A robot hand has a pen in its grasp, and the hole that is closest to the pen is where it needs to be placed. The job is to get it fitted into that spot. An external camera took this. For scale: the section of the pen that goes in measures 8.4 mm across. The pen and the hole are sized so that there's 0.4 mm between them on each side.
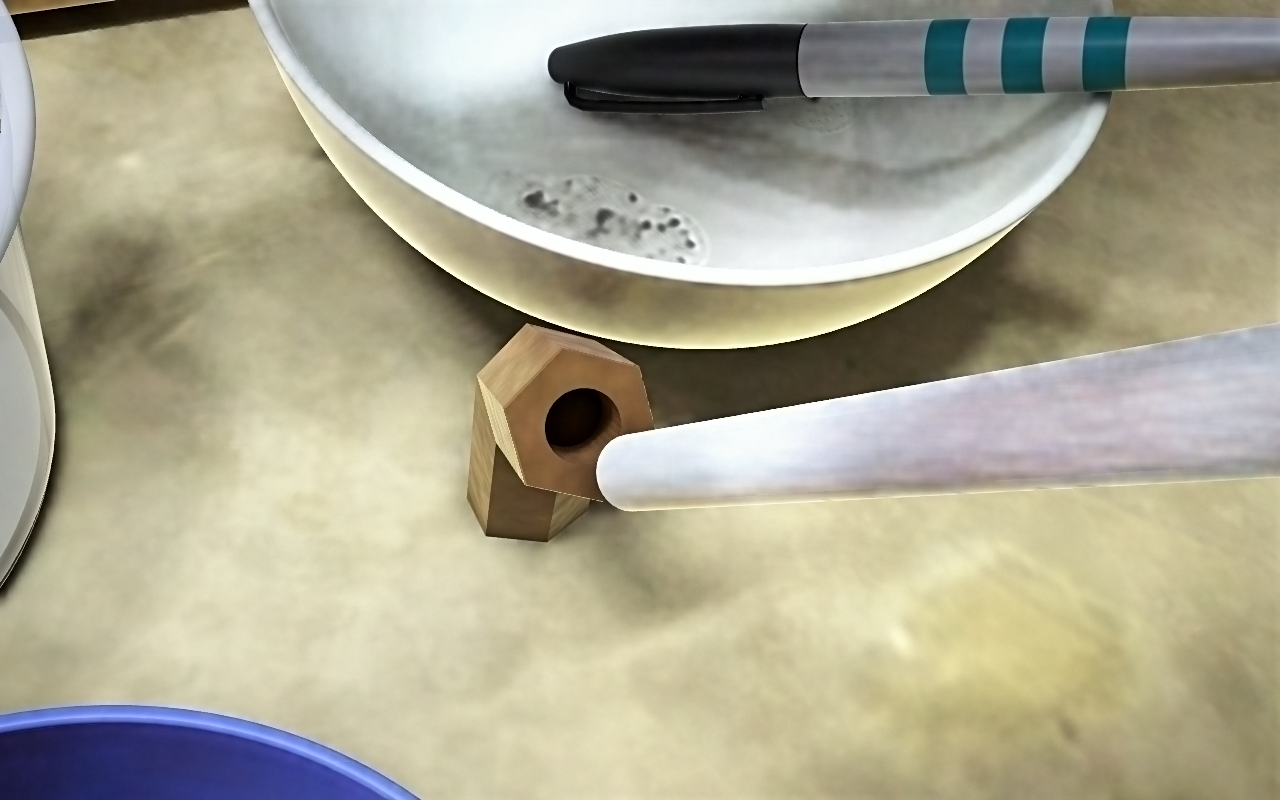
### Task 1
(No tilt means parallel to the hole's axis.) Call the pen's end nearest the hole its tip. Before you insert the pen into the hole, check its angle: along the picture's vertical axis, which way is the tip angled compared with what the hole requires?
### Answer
Down
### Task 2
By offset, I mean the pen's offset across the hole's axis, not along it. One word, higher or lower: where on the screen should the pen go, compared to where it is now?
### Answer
higher
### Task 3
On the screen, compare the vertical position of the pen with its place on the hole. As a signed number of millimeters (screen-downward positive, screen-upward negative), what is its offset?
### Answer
+3 mm
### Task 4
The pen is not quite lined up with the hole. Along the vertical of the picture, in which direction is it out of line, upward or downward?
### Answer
Downward
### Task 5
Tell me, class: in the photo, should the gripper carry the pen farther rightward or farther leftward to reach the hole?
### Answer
It should carry it farther leftward.
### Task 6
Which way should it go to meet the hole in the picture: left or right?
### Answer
Left
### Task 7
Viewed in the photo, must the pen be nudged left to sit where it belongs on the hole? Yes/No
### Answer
Yes
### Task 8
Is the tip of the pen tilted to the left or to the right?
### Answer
The tip is tilted to the left.
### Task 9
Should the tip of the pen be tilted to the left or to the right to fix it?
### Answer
The tip should be tilted to the right.
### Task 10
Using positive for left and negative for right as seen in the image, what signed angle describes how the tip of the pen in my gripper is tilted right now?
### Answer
13°
